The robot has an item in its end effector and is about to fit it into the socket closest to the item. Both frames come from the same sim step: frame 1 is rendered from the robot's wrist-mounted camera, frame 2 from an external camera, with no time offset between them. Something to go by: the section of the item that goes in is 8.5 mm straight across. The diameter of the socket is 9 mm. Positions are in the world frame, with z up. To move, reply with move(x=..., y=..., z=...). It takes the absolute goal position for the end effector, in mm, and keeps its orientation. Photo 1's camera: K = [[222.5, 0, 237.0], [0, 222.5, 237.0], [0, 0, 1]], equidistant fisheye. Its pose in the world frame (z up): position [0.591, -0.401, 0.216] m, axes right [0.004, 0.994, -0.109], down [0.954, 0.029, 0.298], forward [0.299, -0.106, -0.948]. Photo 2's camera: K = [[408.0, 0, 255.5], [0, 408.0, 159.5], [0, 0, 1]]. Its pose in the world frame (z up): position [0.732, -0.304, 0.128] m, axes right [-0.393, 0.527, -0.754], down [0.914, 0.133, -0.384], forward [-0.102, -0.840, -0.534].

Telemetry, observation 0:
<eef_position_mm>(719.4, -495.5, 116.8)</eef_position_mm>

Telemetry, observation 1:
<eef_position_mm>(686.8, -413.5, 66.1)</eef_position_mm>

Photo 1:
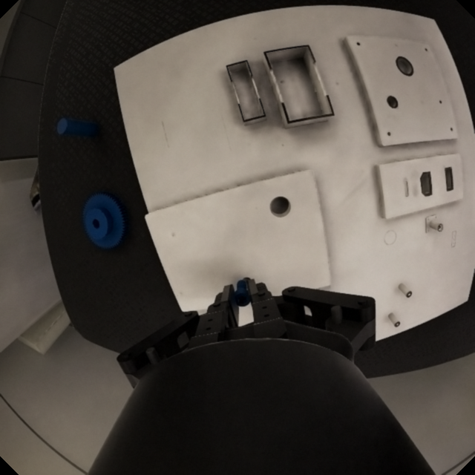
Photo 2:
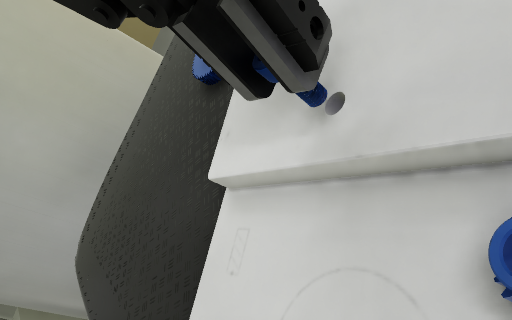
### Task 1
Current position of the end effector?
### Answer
(686.8, -413.5, 66.1)
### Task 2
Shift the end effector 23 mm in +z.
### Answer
move(x=686.8, y=-413.5, z=89.1)
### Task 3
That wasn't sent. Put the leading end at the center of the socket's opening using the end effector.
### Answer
move(x=686.7, y=-409.2, z=61.8)
